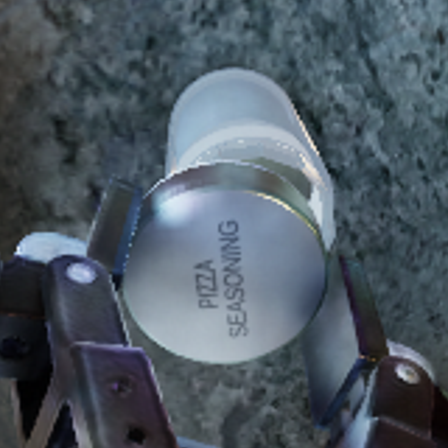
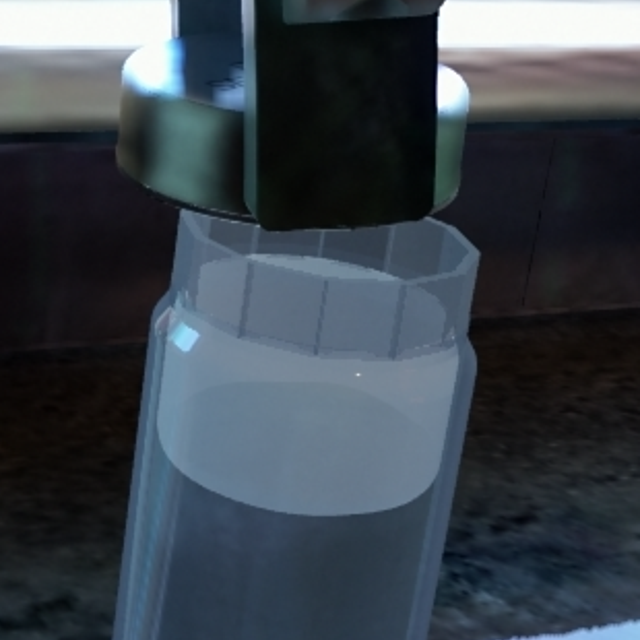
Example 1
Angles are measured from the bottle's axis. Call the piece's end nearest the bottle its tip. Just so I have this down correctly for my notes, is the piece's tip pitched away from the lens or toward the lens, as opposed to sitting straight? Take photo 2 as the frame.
Away
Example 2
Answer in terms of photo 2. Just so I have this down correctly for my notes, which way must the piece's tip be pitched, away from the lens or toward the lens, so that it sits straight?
Toward
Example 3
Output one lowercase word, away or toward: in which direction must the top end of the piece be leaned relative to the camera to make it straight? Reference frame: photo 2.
away
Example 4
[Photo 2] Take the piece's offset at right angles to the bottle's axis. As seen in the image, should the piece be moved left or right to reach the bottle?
Right
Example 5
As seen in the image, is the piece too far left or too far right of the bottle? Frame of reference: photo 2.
Too far left
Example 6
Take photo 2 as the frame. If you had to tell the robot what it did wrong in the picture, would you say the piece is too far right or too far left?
I'd say it's too far left.
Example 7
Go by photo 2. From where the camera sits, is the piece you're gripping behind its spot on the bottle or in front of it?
Behind
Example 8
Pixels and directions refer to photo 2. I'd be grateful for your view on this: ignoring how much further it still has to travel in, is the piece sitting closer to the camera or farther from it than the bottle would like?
farther
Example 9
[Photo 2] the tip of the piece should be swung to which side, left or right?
left
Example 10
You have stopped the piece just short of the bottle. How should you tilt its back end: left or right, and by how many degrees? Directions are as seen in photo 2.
Right, 3°
